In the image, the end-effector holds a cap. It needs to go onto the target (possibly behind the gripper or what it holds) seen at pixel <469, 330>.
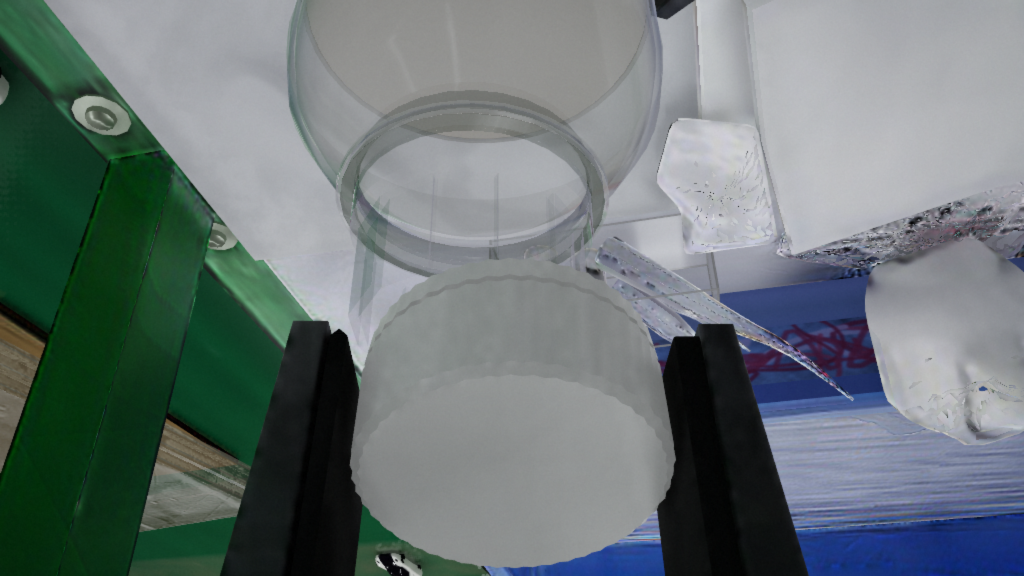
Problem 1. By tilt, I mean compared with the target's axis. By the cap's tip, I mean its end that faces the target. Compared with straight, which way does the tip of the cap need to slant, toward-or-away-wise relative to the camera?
Toward the camera
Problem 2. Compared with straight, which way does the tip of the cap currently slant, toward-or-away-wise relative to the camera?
Away from the camera
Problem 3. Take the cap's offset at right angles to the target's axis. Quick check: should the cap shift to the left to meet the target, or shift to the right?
It should shift to the left.
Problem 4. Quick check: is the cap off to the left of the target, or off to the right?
It's off to the right.
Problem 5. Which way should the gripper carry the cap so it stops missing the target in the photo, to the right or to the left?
It should carry it to the left.
